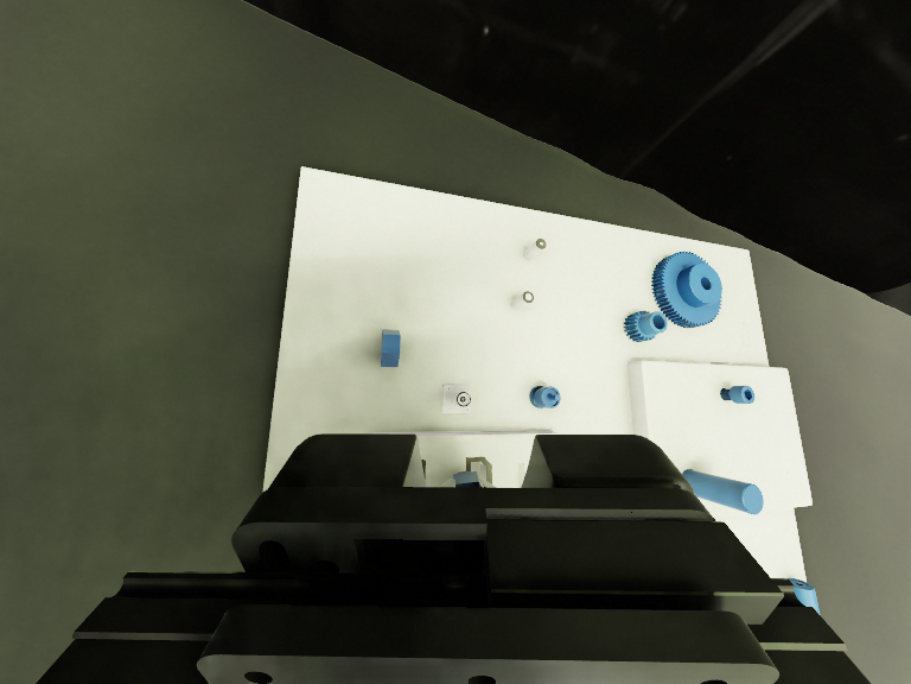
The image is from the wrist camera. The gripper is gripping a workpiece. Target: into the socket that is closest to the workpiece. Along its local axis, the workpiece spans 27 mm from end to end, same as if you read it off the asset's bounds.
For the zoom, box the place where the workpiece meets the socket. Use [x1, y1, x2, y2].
[410, 430, 530, 550]
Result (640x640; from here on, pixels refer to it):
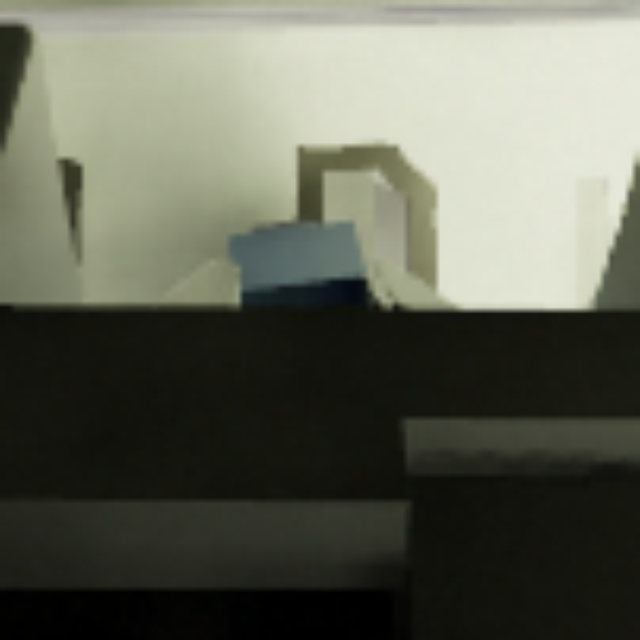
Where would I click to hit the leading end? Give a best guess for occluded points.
(299, 304)
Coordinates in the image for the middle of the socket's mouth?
(366, 260)
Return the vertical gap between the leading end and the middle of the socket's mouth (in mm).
4.5 mm
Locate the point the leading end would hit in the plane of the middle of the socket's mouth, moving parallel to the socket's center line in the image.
(287, 292)
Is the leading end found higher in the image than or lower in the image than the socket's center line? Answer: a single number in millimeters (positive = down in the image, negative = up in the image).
2.6
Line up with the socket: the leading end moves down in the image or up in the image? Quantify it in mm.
Up, 2.6 mm
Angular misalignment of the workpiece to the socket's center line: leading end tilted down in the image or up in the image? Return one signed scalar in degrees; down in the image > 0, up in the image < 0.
-2
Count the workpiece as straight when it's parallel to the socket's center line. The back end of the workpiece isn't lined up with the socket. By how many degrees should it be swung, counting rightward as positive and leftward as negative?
+15°
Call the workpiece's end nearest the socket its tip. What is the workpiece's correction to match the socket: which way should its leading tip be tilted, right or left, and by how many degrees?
Left, 15 degrees
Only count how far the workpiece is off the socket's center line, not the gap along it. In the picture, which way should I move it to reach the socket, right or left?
right
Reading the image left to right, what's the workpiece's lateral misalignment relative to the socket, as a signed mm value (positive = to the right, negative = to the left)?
-8.9 mm
